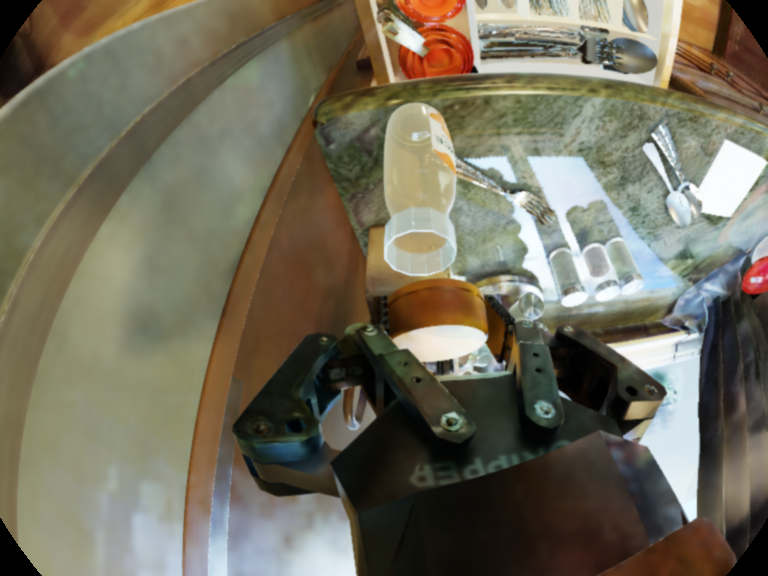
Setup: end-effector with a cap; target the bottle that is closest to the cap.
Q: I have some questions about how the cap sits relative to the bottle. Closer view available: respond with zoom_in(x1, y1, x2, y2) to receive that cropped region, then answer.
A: zoom_in(300, 160, 540, 400)
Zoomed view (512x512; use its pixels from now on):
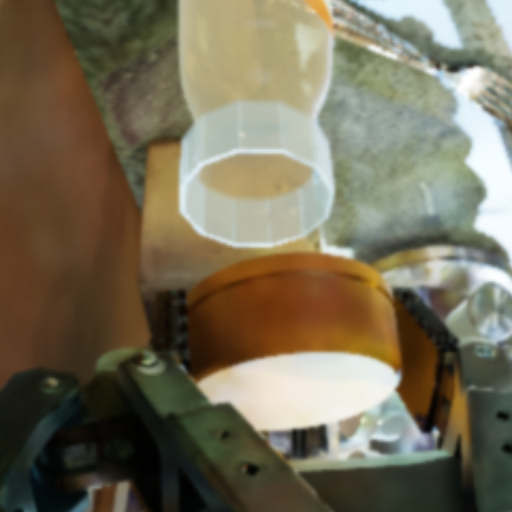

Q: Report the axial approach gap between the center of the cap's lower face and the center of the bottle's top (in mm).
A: 43.8

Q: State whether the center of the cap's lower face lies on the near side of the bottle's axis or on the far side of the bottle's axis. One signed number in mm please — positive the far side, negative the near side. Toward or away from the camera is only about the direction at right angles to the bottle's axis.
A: -10.9

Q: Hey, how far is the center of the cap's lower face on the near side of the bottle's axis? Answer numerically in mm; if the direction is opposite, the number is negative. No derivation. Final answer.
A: +10.9

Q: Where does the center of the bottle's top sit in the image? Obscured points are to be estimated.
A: (256, 202)

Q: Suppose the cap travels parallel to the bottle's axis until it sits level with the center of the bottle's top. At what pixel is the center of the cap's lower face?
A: (278, 177)

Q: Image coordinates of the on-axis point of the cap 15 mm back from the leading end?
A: (291, 363)

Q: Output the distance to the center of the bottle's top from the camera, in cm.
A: 20.1 cm

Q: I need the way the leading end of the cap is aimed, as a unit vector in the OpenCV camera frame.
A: [-0.01, -0.84, 0.54]

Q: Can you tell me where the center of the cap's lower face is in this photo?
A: (286, 309)
